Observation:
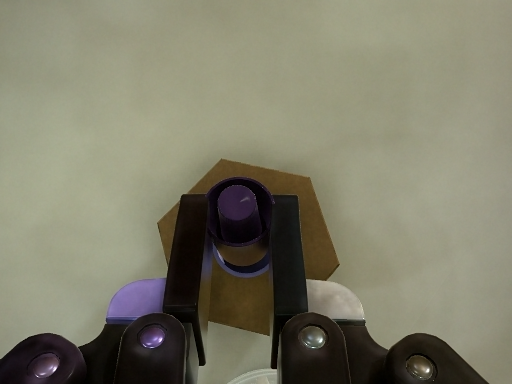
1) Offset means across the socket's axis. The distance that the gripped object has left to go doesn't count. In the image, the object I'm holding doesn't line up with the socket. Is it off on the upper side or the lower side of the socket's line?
lower
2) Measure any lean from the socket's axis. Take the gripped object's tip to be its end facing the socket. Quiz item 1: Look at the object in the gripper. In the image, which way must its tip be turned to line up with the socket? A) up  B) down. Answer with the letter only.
A
